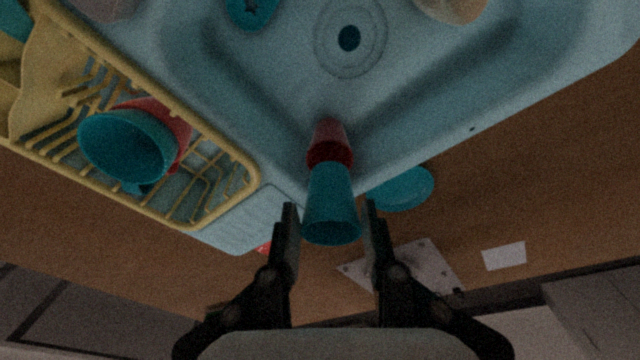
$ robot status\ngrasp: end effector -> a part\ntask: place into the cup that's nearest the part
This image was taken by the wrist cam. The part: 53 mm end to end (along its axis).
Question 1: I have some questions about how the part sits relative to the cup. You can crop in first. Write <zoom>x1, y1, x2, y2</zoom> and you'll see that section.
<zoom>260, 100, 420, 260</zoom>
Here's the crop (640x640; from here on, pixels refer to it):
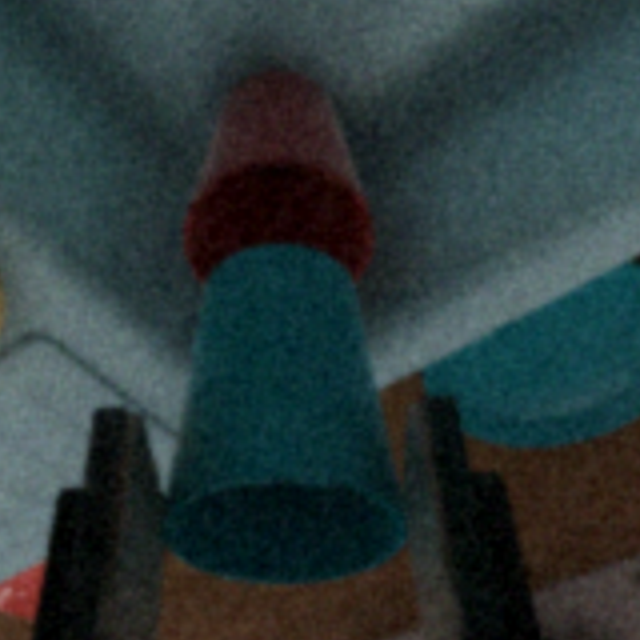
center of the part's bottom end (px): (279, 295)
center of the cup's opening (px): (278, 243)
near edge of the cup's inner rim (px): (277, 164)
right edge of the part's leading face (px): (354, 293)
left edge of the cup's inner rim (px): (188, 245)
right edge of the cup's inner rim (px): (369, 242)
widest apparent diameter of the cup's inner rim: 179 px
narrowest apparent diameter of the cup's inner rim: 146 px
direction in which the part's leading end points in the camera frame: [0.01, -0.78, 0.62]
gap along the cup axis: 14.6 mm
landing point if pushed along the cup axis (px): (278, 252)
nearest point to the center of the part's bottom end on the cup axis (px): (278, 285)

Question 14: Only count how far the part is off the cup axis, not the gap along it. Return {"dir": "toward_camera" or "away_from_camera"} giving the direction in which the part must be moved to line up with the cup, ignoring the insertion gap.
{"dir": "toward_camera"}

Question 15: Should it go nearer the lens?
Yes

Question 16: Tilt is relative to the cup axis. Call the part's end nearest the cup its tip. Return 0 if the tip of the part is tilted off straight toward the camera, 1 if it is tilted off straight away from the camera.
0

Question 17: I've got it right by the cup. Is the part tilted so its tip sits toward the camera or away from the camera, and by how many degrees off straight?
Tip toward the camera, 10°
